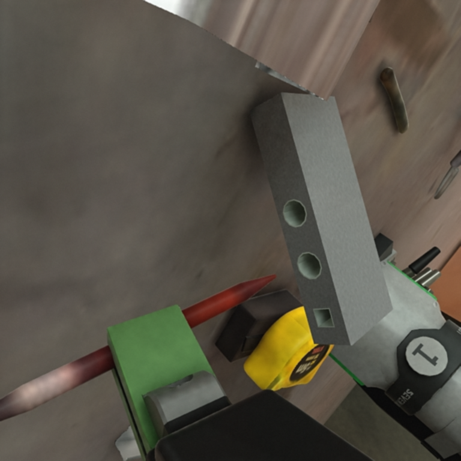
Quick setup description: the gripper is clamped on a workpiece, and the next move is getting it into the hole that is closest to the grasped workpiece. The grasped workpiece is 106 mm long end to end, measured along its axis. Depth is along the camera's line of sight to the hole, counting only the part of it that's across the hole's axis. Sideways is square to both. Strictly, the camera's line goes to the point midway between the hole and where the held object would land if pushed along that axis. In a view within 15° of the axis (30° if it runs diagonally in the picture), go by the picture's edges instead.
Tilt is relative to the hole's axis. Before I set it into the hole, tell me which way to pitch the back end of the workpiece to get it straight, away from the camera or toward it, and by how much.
Toward the camera by 11°
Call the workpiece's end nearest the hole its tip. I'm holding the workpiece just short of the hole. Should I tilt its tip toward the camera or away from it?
Away from the camera.
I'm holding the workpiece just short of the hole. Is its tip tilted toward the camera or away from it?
Toward the camera.
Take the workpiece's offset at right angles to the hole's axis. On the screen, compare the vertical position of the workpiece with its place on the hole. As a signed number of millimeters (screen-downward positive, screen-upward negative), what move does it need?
+2 mm
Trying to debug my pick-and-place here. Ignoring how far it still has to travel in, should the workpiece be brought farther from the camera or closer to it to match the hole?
Closer
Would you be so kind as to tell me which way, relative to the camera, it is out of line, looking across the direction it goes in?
Away from the camera
